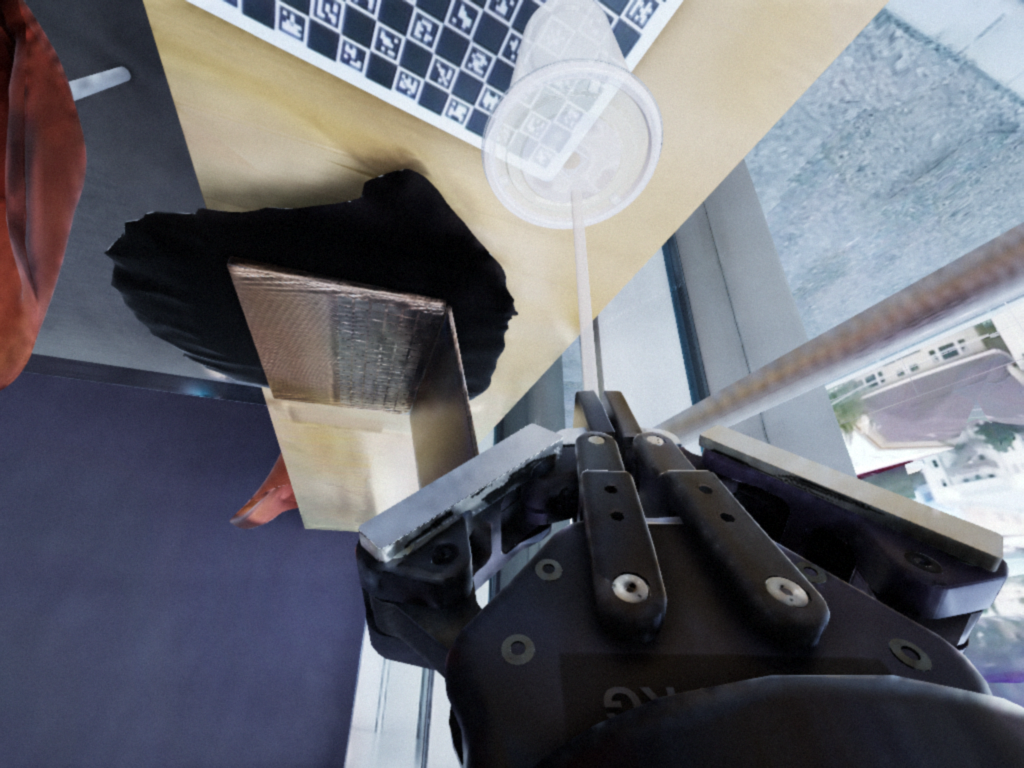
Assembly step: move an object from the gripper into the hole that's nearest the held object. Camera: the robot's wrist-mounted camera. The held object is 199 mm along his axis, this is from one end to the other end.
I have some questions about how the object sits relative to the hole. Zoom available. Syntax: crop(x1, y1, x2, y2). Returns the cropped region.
crop(490, 110, 620, 240)
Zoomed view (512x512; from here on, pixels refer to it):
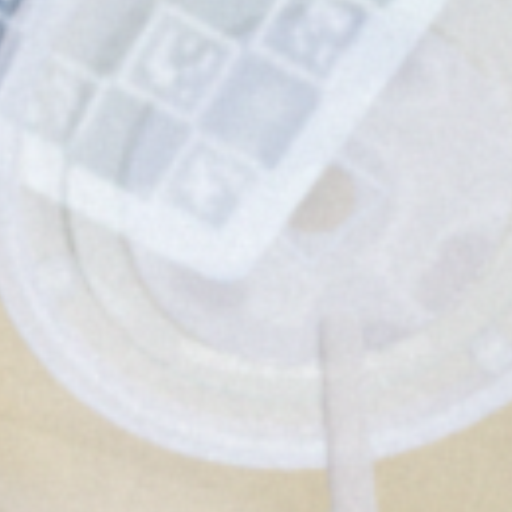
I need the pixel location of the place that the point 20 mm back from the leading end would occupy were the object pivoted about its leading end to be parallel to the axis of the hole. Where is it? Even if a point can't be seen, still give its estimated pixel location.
(347, 427)
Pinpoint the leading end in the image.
(338, 325)
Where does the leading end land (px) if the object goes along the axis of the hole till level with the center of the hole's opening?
(329, 219)
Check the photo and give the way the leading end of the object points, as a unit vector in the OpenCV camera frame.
[0.02, -0.88, 0.47]
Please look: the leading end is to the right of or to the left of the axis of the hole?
right
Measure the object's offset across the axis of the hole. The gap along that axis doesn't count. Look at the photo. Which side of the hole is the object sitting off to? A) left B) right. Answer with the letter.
B
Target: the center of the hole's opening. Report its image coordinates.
(308, 209)
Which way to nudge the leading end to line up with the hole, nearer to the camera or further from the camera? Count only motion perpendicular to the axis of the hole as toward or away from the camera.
nearer
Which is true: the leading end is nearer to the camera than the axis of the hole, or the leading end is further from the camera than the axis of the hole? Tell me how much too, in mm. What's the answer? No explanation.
2.2 mm further
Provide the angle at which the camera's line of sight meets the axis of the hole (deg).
36
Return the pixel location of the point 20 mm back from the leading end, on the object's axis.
(346, 425)
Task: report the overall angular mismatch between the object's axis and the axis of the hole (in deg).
1
